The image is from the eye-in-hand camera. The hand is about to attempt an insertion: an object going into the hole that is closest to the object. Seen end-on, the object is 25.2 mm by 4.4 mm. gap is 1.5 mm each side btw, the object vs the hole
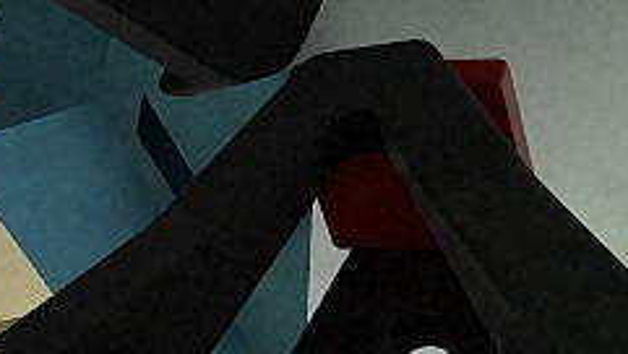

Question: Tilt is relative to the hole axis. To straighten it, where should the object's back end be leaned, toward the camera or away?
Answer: It should be leaned away from the camera.
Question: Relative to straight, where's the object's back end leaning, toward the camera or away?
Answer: It's leaning toward the camera.
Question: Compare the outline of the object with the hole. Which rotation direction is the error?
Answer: Clockwise
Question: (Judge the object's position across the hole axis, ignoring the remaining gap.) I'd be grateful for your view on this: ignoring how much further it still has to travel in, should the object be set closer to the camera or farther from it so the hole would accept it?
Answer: farther
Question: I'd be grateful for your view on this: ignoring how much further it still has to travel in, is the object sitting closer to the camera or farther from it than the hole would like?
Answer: closer
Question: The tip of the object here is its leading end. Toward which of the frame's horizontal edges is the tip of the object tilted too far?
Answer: Toward the top edge
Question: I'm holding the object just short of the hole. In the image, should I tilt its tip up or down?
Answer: Down
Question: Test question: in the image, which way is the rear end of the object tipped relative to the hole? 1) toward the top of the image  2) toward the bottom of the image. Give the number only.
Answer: 2
